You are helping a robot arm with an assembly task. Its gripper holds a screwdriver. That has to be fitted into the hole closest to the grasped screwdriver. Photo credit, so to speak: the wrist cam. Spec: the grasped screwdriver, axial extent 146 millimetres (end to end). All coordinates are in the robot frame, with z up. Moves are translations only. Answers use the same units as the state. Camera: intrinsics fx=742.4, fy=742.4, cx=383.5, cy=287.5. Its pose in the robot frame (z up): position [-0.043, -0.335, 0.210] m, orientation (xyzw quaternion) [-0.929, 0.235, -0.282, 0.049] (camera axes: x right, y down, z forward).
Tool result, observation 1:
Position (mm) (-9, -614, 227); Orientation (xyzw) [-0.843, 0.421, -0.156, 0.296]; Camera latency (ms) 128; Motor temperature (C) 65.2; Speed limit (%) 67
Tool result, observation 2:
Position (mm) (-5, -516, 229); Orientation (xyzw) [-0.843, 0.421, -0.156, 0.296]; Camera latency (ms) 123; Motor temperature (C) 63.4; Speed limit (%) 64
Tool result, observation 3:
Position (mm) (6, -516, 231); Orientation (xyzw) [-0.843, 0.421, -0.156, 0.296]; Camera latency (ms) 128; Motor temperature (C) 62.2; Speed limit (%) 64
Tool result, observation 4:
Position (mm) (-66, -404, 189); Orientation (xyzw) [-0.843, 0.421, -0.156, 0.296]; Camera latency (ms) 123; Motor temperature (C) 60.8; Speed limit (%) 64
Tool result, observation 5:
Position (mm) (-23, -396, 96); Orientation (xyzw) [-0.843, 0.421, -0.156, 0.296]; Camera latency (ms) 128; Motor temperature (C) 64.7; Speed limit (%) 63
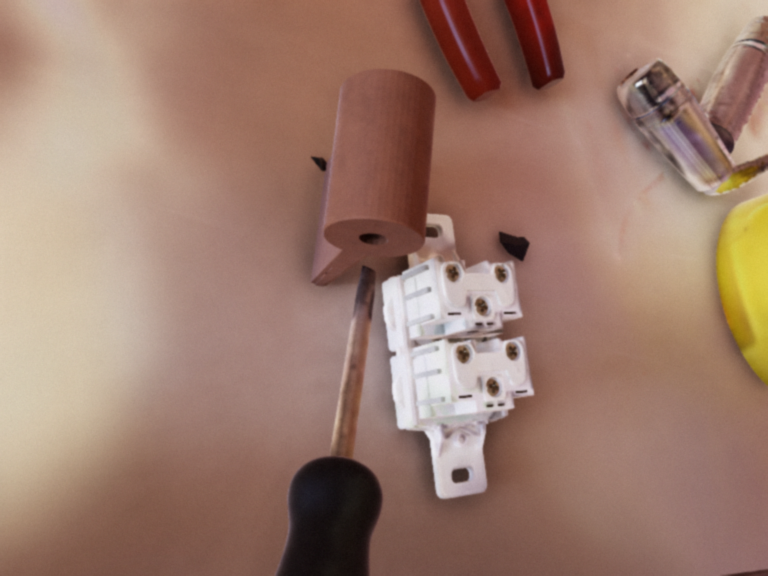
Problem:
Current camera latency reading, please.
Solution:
128 ms
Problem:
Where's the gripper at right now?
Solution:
(-23, -396, 96)
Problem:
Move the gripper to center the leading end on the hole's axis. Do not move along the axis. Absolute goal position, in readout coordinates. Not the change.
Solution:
(-23, -396, 97)
